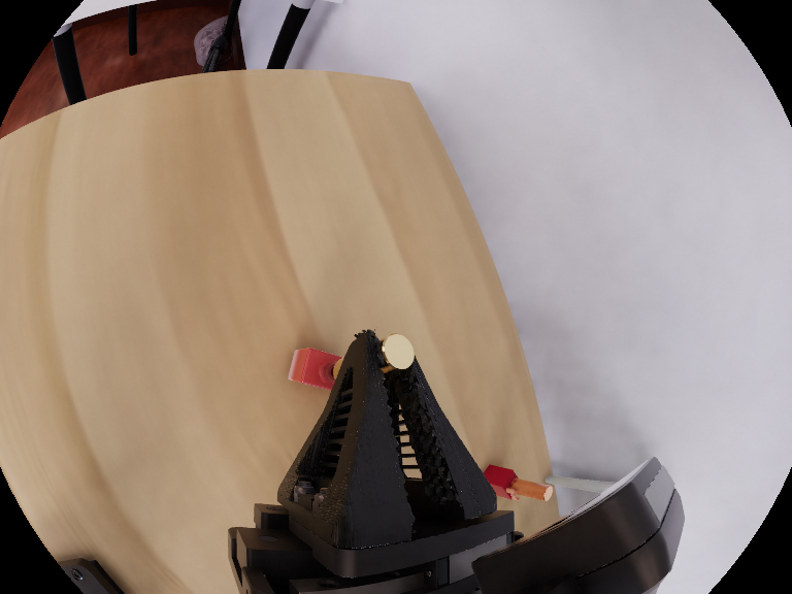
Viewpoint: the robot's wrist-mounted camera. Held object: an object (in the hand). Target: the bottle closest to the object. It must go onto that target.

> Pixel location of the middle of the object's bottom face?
(348,373)

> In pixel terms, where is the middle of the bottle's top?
(336,372)

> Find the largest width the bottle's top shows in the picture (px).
18

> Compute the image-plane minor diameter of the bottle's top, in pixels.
17

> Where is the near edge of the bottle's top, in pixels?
(327,371)

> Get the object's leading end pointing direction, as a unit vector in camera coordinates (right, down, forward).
[-0.57, 0.40, 0.72]

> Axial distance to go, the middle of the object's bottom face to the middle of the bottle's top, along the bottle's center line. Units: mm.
19 mm

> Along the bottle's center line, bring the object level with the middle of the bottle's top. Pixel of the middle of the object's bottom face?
(335,372)

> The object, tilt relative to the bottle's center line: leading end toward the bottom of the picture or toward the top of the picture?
down

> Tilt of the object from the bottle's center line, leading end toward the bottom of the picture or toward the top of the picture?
down

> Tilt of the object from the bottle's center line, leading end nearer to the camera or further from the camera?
nearer

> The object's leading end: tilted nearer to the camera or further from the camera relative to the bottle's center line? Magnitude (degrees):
3° nearer
